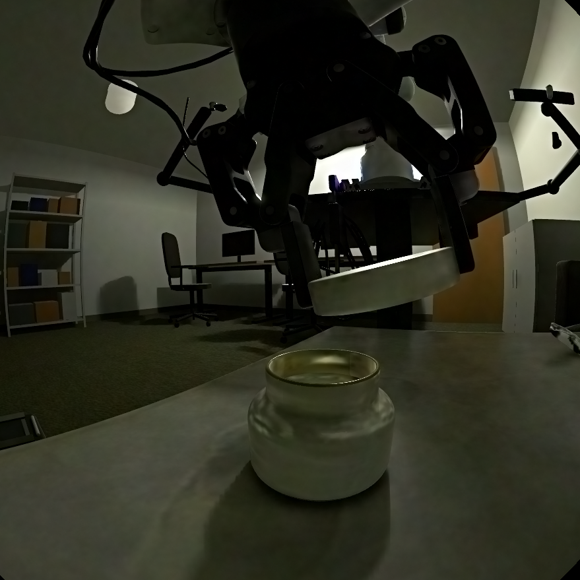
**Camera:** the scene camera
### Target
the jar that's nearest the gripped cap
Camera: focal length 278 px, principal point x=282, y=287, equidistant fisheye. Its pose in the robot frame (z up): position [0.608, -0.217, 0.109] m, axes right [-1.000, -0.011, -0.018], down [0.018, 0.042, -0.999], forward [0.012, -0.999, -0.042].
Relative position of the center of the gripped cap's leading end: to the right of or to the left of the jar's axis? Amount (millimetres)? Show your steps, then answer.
Leading end at x=387, y=294, jar at x=322, y=363
Gap along the axis ≈ 36.9 mm
Pushed straight on, it lands at x=383, y=377
Its miss has a component of 61.7 px to the right
Scale that way ≈ 2.08 px/mm
Offset = 61.7 / 2.08 = 29.7 mm
Final answer: right, 29.7 mm
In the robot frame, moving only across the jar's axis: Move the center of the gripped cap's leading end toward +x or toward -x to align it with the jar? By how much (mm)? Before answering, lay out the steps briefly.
Move to the right ≈ -29.7 mm, along [-0.97, 0.24, 0.00]
Move away from the viewer ≈ 18.9 mm, along [-0.24, -0.97, 0.00]
x: -29.7 × -0.97 + 18.9 × -0.24 = 24.3 mm
Final answer: +x, 24.3 mm
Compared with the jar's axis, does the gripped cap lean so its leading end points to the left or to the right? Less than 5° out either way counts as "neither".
right
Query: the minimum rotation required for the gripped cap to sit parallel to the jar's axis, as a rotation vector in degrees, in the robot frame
[-1, -13, 0]
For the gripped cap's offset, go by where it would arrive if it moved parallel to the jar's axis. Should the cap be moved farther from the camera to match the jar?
Yes
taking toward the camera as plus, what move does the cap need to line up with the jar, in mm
-18.9 mm
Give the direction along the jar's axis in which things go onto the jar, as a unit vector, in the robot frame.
[0.00, 0.00, -1.00]
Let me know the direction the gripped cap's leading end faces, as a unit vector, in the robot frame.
[-0.23, 0.02, -0.97]
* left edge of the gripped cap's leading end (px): x=315, y=311
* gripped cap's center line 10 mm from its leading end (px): x=382, y=270
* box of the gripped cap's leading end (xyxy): [315, 276, 460, 315]
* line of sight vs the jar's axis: 72°
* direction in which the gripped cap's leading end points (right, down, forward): [0.25, 0.97, 0.02]
